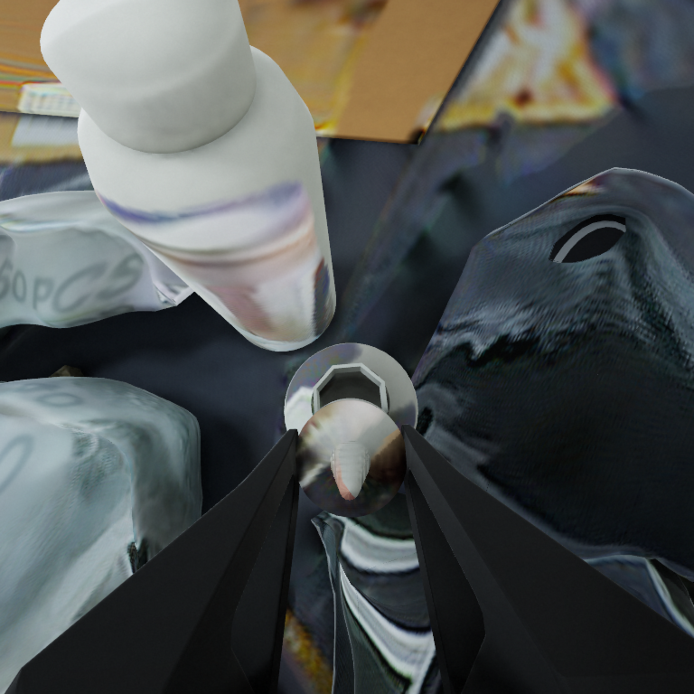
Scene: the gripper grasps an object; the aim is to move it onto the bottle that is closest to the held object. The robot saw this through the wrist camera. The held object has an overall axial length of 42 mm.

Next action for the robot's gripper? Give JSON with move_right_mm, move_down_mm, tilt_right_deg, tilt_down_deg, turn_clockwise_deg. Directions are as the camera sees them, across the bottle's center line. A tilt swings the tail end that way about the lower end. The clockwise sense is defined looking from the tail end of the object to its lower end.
{"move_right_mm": -0.1, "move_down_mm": -18.6, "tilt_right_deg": 0, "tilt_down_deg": -11, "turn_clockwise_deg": 0}

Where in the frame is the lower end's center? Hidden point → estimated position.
(350, 448)

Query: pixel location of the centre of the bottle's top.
(350, 399)

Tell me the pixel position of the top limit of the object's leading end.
(350, 397)

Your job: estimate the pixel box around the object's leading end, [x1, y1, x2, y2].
[300, 398, 401, 501]

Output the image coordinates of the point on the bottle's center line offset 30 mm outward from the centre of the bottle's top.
(349, 388)

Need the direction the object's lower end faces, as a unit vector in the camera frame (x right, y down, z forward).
[0.02, 0.09, 1.00]

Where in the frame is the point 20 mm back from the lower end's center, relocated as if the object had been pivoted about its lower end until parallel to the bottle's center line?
(350, 451)

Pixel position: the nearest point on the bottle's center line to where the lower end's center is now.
(350, 397)

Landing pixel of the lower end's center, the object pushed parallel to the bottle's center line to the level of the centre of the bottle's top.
(350, 448)

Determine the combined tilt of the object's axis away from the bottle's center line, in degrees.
11
